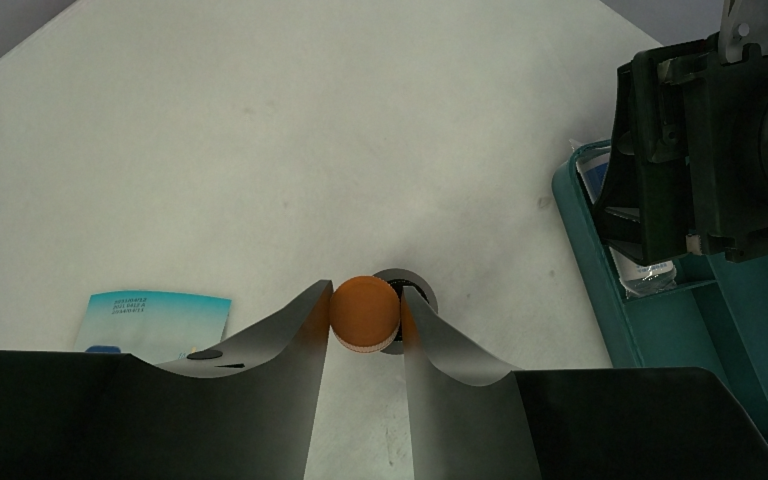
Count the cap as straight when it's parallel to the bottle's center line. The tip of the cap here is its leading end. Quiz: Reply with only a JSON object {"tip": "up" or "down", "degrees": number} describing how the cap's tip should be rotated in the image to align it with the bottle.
{"tip": "up", "degrees": 12}
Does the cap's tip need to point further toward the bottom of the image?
No
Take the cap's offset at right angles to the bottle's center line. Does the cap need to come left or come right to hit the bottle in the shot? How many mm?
Right, 15.9 mm
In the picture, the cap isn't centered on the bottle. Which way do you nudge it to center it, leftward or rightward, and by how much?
Rightward, 15.9 mm
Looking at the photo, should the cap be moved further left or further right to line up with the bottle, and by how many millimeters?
Further right, 15.9 mm
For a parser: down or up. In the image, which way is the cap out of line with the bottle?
down
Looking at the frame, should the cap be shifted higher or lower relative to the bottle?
Higher
